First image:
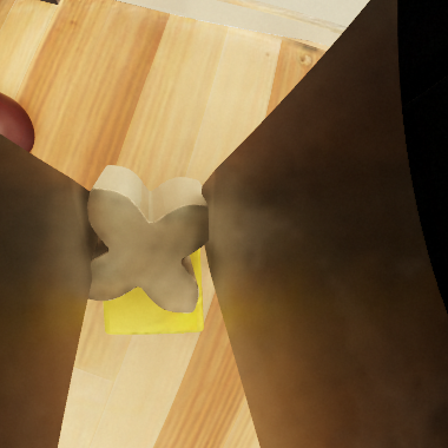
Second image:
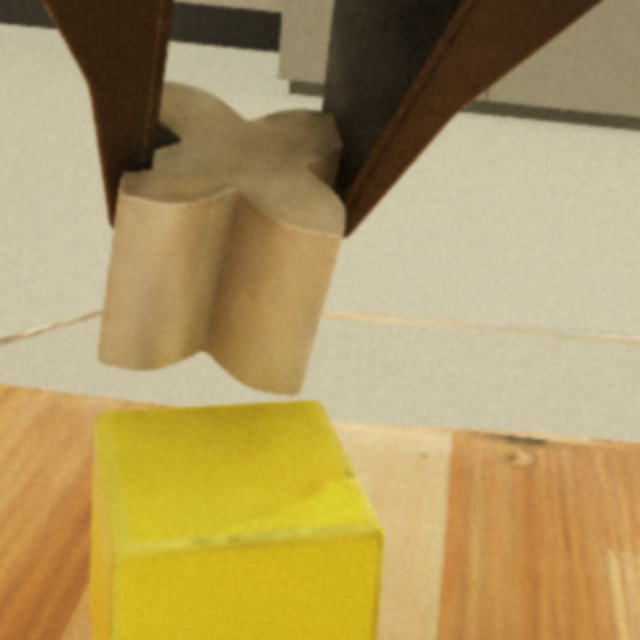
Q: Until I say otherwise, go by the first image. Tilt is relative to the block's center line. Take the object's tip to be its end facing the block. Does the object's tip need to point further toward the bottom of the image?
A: Yes
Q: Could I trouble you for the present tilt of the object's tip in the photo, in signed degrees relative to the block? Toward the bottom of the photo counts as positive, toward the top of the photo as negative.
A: -19°
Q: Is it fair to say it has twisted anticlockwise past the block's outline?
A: No
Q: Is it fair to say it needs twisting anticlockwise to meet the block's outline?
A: Yes
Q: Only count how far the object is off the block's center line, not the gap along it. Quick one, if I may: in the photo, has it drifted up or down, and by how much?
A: Up, 20.1 mm
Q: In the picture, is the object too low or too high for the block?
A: It's too high in the picture.
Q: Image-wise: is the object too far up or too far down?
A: Too far up
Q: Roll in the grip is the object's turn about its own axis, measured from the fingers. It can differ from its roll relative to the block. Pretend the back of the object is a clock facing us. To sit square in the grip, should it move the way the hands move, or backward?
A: It should move backward, 13°.
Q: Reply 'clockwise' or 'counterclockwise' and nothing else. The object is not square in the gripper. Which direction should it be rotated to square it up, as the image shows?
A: counterclockwise
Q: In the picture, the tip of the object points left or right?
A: left
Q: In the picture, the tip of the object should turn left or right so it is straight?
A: right
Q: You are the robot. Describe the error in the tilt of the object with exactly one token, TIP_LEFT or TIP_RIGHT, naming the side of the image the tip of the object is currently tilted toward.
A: TIP_LEFT
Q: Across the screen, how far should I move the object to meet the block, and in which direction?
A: 0.8 mm to the right
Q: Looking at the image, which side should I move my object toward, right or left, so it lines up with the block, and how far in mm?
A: Right, 0.8 mm
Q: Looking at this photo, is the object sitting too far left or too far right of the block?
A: It's sitting too far left.
